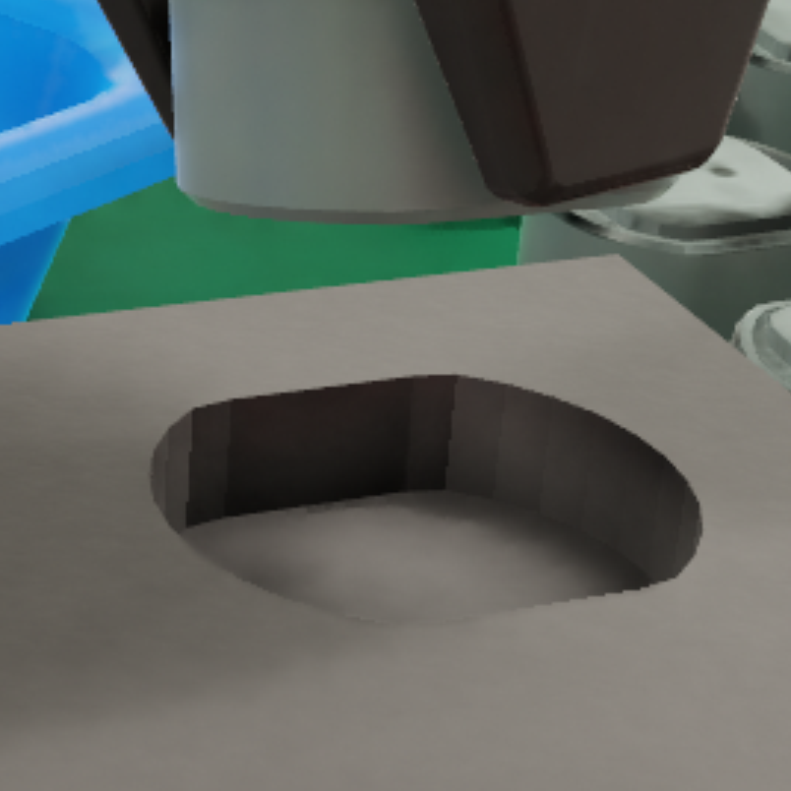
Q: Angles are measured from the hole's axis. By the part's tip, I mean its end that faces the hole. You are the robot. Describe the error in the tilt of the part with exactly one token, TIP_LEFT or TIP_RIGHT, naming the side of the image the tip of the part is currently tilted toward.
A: TIP_RIGHT
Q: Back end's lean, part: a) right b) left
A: b
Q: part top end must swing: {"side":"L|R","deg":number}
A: {"side":"R","deg":7}
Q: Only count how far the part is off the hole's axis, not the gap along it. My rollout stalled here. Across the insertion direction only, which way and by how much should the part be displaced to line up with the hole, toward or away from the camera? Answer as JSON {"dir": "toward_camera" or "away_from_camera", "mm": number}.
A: {"dir": "away_from_camera", "mm": 1.3}
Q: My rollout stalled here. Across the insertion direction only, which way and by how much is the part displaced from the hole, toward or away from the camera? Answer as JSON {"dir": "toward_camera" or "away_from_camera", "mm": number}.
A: {"dir": "toward_camera", "mm": 1.3}
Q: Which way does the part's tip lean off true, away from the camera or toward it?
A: Toward
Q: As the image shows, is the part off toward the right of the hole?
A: No
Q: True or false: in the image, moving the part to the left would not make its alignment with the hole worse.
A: False
